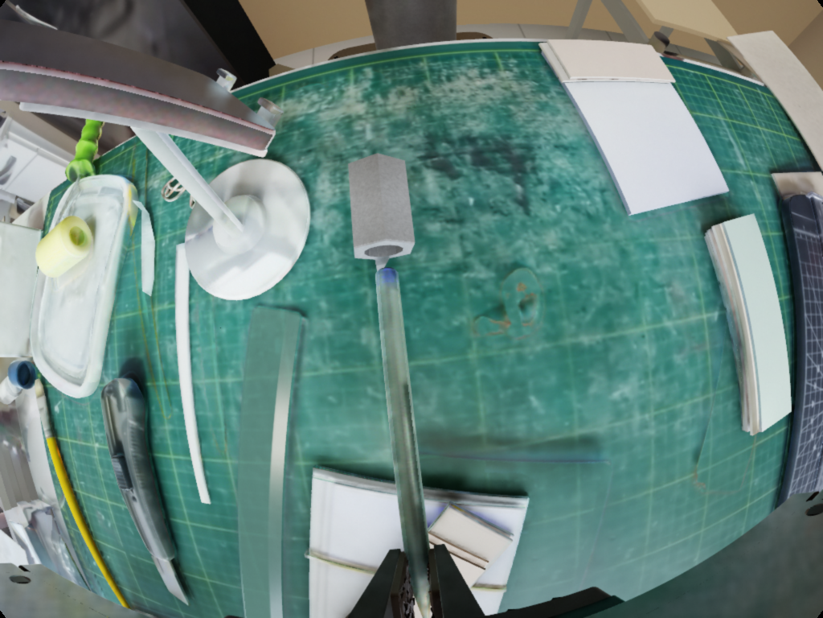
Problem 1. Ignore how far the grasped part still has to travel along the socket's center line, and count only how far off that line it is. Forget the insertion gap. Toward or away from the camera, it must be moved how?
Toward the camera
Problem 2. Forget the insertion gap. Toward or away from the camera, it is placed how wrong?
Too far away from the camera
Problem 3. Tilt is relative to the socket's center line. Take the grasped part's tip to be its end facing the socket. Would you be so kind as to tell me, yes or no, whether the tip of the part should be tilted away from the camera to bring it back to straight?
No
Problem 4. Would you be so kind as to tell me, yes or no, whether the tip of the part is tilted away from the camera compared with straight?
Yes
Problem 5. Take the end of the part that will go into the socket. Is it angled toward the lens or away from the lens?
Away from the lens
